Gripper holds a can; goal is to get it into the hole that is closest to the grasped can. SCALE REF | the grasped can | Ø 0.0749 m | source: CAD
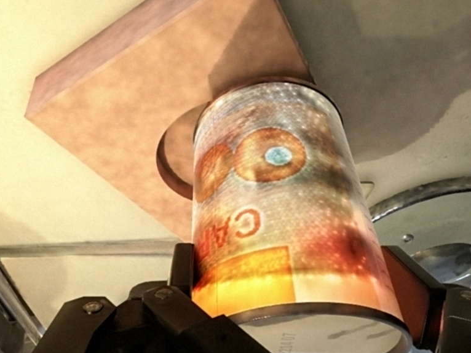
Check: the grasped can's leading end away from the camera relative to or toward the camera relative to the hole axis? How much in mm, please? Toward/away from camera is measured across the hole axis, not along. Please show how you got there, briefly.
Leading end at x=266, y=140, hole at x=230, y=158
Gap along the axis ≈ 4.7 mm
Pushed straight in, it lands at x=265, y=134
Its miss has a component of 15.9 px toward the camera
Scale that way ≈ 1.37 px/mm
Offset = 15.9 / 1.37 = 11.6 mm
=> toward, 11.6 mm
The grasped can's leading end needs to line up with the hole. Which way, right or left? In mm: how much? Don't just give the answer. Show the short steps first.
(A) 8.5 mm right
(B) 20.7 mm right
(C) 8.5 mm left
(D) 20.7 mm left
Leading end at x=266, y=140, hole at x=230, y=158
Gap along the axis ≈ 4.7 mm
Pushed straight in, it lands at x=265, y=134
Its miss has a component of 39.3 px right
Scale that way ≈ 1.9 px/mm
Offset = 39.3 / 1.9 = 20.7 mm
=> D
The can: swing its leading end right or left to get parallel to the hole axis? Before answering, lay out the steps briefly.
Leading end at x=266, y=140
50 mm back along its center line: x=277, y=219
If it were straight, that would be at x=287, y=218
The difference has a component of 10.3 px left
At about 2.35 px/mm, that's 10.3 / 2.35 = 4.4 mm
Its back end leans asin(4.4 / 50) = 5° that way, so its leading end points right
=> left
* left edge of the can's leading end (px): x=195, y=152
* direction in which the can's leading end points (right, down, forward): [-0.01, -0.78, 0.62]
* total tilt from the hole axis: 5°
